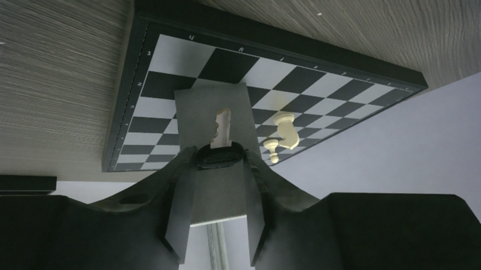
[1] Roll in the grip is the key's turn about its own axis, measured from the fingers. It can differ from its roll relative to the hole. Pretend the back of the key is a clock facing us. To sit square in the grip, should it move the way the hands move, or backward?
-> It should move the way the hands move, 9°.
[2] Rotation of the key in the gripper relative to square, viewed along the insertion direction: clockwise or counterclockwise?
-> Counterclockwise
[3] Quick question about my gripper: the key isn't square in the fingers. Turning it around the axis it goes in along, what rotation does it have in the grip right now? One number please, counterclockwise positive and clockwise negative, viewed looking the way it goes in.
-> 9°
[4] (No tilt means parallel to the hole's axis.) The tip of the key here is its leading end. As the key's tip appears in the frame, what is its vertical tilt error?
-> Tip tilted down
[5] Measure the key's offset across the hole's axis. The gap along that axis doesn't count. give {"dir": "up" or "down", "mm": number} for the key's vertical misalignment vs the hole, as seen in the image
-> {"dir": "down", "mm": 9.2}
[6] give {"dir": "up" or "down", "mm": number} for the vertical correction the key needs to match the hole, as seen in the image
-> {"dir": "up", "mm": 9.2}
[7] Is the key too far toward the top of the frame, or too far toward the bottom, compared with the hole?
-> Too far toward the bottom
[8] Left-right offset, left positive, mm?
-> -4.9 mm
